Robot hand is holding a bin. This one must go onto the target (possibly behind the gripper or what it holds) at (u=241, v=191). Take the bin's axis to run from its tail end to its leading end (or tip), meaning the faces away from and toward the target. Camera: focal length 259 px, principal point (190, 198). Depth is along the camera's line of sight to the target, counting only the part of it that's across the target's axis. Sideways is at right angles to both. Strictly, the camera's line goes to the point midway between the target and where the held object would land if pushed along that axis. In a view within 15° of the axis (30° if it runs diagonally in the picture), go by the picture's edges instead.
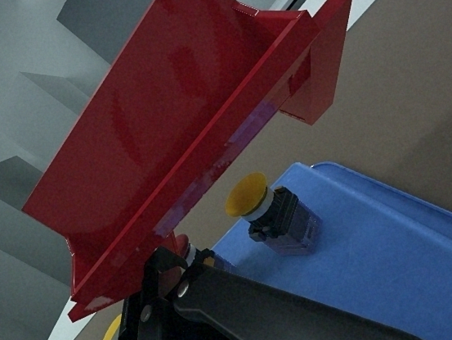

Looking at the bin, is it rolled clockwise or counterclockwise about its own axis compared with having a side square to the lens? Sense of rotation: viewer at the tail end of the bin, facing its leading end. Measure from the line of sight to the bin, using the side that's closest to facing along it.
Clockwise
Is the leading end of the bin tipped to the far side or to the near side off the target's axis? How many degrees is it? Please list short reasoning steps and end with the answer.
If it were straight, the bin would be seen about 78° from end-on
It's seen about 66° from end-on
Its tail end leans 78 - 66 = 12° to the near side, so its leading end points to the far side
Answer: 12° to the far side
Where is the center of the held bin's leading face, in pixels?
(202, 150)
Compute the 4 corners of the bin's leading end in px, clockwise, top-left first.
(222, 73), (334, 104), (169, 279), (147, 169)
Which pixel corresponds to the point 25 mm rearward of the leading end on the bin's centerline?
(174, 129)
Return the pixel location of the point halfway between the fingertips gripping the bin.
(158, 266)
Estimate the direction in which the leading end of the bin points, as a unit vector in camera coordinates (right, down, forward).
[0.74, 0.47, 0.47]
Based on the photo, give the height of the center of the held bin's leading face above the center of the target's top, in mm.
42.2
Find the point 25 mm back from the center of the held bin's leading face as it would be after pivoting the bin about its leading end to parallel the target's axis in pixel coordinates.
(174, 127)
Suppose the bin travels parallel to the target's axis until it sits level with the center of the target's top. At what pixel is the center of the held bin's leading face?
(245, 186)
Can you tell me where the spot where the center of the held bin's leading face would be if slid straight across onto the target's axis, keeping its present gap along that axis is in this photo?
(198, 156)
